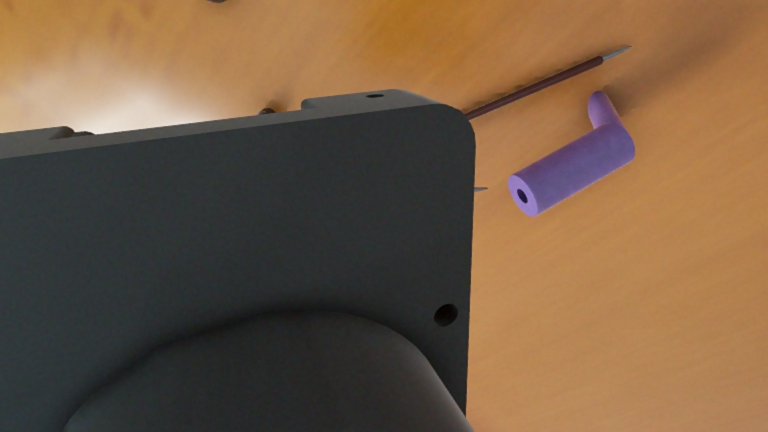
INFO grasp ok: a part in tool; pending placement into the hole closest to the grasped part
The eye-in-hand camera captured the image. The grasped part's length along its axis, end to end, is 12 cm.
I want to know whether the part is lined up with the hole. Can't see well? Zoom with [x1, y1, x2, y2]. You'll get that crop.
[460, 120, 560, 220]
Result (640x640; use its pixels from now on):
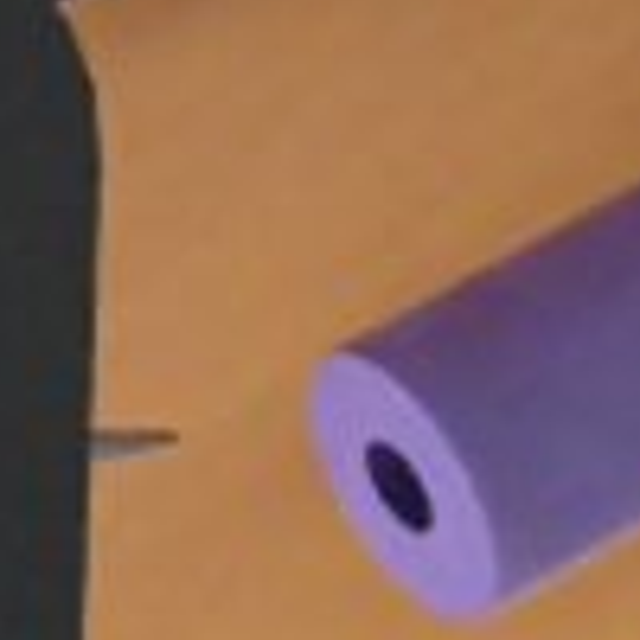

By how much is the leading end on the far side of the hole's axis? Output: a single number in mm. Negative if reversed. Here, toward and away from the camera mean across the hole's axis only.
5.7
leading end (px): (181, 436)
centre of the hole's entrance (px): (398, 486)
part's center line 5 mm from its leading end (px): (101, 446)
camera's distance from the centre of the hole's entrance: 17.2 cm
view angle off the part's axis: 66 degrees
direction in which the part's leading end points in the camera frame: [0.98, -0.12, 0.19]
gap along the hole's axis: 7.4 mm
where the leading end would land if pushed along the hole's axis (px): (288, 378)
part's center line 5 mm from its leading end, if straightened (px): (109, 477)
